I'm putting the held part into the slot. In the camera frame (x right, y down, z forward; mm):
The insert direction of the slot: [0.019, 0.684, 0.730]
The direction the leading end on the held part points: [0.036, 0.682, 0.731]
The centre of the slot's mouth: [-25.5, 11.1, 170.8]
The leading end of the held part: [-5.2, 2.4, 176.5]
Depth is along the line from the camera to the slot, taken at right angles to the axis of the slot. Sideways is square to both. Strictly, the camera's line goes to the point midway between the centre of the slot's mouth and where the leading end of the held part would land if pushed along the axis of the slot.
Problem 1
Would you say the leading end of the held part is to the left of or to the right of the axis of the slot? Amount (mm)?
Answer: 21.7 mm right
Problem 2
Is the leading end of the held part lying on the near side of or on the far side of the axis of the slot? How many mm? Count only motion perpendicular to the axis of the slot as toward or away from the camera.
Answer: 7.0 mm to the far side
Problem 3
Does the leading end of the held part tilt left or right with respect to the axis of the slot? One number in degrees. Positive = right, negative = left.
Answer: 1
